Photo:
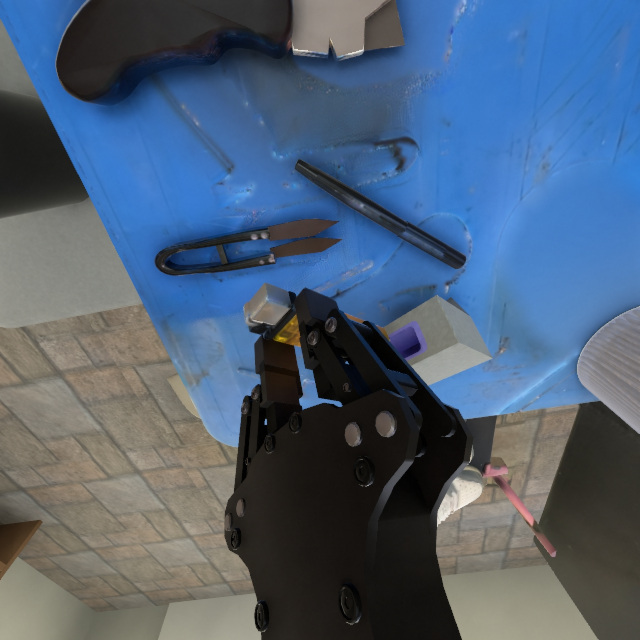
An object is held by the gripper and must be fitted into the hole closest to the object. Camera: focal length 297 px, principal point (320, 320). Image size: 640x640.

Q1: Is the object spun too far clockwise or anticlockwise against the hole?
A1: anticlockwise

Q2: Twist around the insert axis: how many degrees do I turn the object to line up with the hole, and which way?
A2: 6°, clockwise

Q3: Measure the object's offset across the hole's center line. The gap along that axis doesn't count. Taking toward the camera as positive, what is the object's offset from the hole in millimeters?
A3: -9.1 mm

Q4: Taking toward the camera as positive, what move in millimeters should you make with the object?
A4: 9.1 mm

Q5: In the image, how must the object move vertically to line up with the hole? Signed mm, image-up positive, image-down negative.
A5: +2.7 mm

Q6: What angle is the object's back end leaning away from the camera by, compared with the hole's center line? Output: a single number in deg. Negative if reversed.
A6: 2
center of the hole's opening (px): (396, 348)
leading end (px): (374, 345)
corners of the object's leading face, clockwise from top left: (357, 348), (385, 327), (392, 342), (363, 363)
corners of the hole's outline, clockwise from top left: (373, 346), (412, 324), (422, 349), (380, 370)
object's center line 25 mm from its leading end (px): (344, 336)
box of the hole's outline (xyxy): [373, 324, 422, 370]
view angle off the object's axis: 40°
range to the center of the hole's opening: 17.9 cm
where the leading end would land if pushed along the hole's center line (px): (382, 348)
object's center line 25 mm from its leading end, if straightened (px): (345, 336)
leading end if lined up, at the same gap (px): (387, 345)
